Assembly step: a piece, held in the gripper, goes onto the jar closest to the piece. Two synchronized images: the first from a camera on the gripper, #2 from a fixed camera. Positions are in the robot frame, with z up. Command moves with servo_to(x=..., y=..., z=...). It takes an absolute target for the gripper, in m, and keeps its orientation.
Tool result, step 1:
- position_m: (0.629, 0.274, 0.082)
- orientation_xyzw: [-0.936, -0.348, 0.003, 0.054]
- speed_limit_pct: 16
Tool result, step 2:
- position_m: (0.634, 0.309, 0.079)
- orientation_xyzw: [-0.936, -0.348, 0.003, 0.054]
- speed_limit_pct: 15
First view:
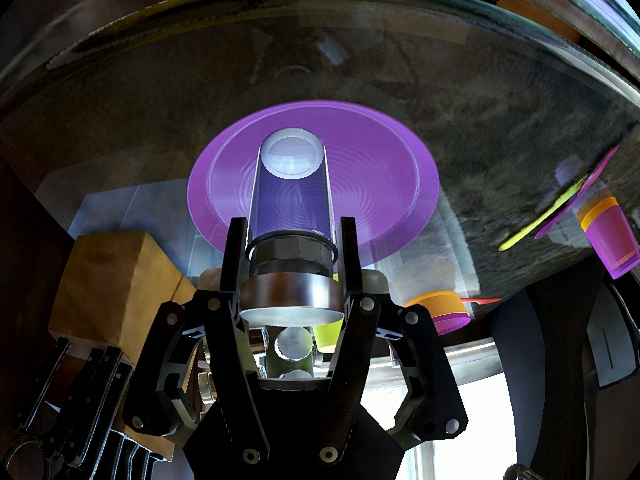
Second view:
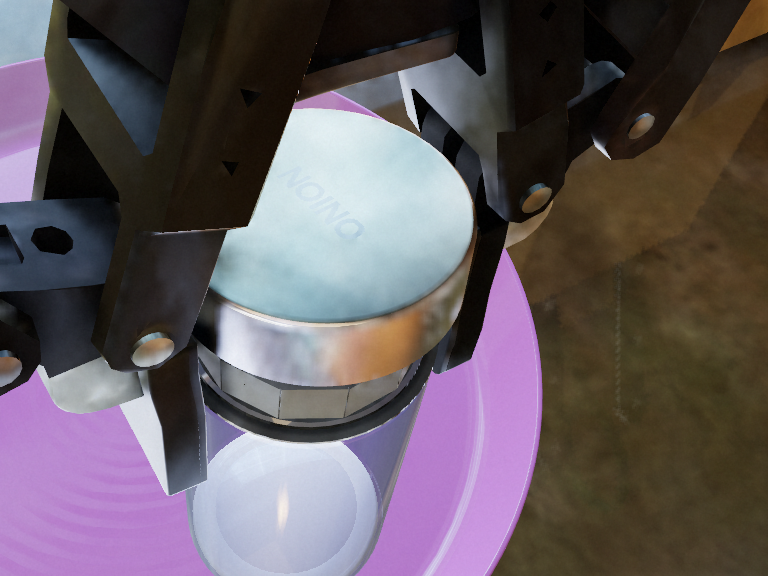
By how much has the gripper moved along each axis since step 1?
(0.005, 0.035, -0.003)
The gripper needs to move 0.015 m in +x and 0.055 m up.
servo_to(x=0.649, y=0.309, z=0.134)
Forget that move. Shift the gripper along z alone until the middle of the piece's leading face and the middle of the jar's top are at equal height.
servo_to(x=0.634, y=0.309, z=0.072)
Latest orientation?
[-0.936, -0.348, 0.003, 0.054]
